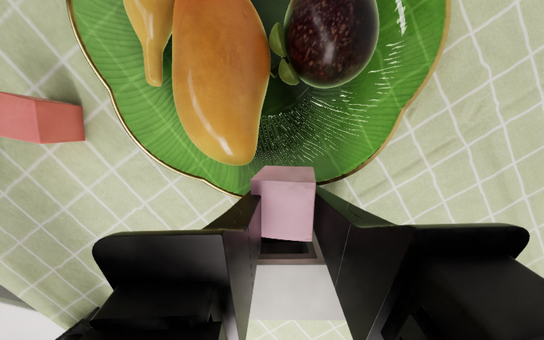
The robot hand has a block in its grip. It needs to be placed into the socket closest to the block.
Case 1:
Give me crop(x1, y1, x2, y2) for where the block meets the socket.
crop(170, 100, 390, 320)
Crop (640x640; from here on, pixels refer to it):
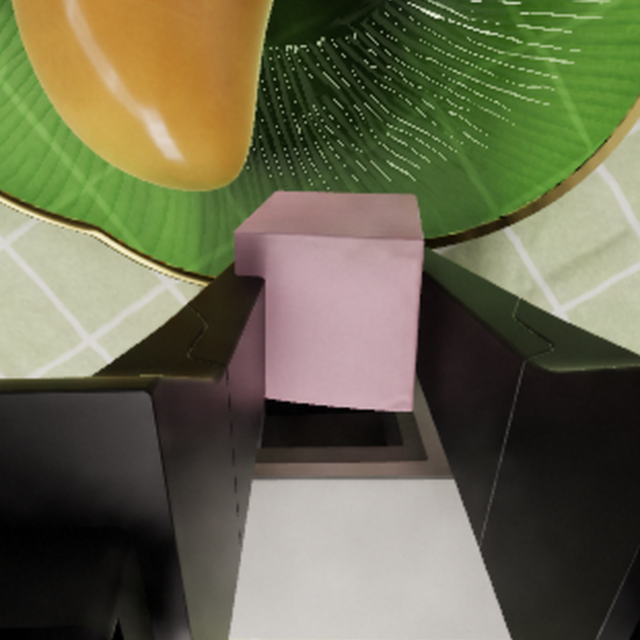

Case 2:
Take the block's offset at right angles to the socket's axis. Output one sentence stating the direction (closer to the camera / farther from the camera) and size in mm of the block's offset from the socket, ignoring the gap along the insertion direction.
The block is 11.8 mm closer to the camera.

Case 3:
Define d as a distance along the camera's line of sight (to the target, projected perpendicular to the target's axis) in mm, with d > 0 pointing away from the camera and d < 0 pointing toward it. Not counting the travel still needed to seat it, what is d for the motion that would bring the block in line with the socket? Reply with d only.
11.8

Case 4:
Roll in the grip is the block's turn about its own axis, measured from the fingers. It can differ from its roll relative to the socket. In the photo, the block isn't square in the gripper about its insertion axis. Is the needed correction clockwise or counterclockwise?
Counterclockwise

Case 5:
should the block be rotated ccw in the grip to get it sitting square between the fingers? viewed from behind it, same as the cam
yes

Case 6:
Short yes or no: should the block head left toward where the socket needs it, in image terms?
Yes

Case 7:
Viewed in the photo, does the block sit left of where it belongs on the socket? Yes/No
No

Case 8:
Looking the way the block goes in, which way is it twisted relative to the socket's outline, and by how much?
Clockwise, 11°

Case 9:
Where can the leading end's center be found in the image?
(334, 357)

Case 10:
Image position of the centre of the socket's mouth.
(323, 395)

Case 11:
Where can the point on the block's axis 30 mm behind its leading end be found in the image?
(335, 227)

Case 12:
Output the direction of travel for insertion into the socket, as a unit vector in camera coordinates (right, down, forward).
[0.03, 0.97, 0.24]

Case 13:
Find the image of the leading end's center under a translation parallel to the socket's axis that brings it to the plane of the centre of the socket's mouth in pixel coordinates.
(335, 427)

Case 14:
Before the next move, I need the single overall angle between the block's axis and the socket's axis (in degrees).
1°
